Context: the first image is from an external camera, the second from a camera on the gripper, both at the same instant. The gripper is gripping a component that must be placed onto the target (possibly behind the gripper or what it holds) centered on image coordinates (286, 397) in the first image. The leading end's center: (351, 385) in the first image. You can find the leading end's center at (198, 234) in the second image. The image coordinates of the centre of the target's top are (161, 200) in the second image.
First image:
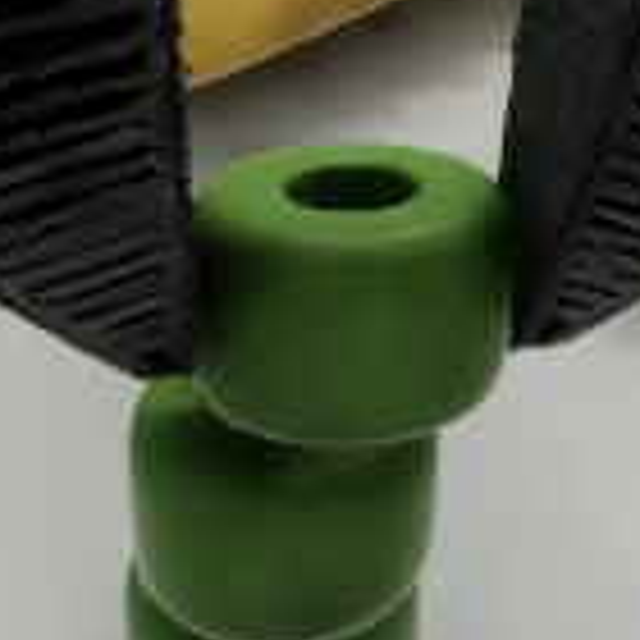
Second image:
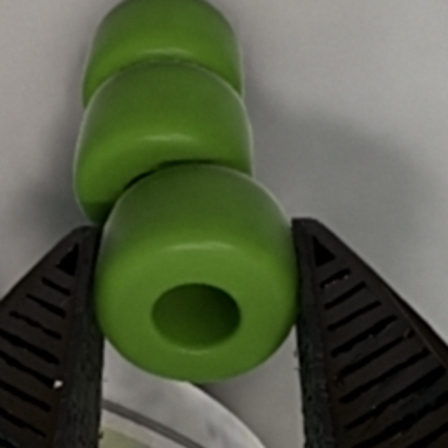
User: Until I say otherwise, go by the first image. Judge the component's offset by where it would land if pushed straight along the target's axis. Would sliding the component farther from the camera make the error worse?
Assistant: No
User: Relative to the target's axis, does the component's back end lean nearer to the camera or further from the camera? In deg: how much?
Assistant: 12 degrees further
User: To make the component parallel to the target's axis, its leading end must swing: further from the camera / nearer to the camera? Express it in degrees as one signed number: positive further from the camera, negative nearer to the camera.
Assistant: +12
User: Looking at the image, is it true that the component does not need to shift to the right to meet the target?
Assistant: Yes
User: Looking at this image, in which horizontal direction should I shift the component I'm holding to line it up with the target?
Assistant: To the left.
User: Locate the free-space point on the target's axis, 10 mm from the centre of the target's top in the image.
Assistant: (285, 308)
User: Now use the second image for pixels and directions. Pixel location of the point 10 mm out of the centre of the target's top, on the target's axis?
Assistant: (157, 250)
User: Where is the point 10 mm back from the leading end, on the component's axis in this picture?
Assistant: (197, 276)
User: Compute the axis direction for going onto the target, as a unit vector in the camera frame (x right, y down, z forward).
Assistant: [0.08, -0.62, 0.78]
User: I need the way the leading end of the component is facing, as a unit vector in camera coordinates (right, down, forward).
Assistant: [0.08, -0.44, 0.89]
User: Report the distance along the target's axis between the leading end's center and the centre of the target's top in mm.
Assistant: 4 mm
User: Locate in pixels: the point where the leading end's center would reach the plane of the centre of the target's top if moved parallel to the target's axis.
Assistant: (198, 217)
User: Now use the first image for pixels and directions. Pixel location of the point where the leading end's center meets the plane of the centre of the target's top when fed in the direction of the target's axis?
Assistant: (351, 416)
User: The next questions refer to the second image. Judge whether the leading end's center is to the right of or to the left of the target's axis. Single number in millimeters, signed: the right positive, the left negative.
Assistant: +6
